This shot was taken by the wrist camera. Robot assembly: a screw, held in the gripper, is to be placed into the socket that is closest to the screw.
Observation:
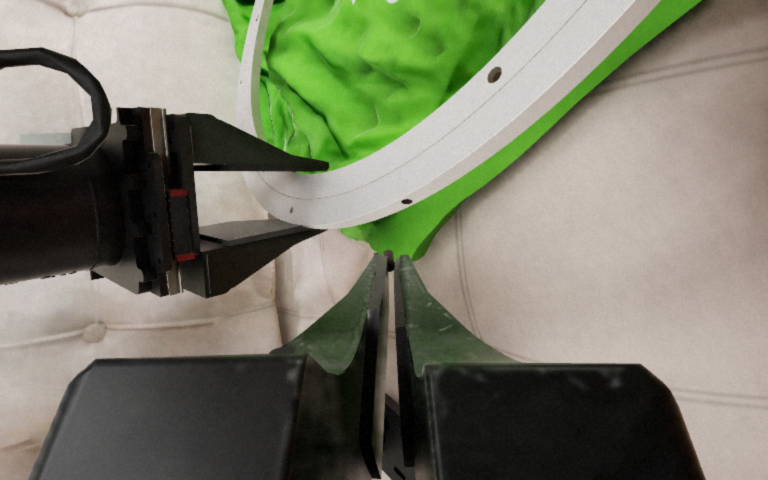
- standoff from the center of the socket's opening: 22.7 mm
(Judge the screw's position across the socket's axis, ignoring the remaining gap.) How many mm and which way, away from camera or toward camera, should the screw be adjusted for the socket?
3.4 mm away from the camera.
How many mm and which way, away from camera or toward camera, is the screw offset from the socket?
3.4 mm toward the camera.
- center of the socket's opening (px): (406, 201)
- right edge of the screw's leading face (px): (393, 253)
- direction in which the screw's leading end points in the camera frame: [-0.04, -0.67, 0.74]
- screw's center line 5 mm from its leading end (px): (388, 263)
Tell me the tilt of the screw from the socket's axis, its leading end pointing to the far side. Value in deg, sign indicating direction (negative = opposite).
25.8
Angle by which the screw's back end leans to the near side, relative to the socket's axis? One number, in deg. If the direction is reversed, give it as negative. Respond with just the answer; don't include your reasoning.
25.8
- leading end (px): (388, 254)
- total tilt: 25.9°
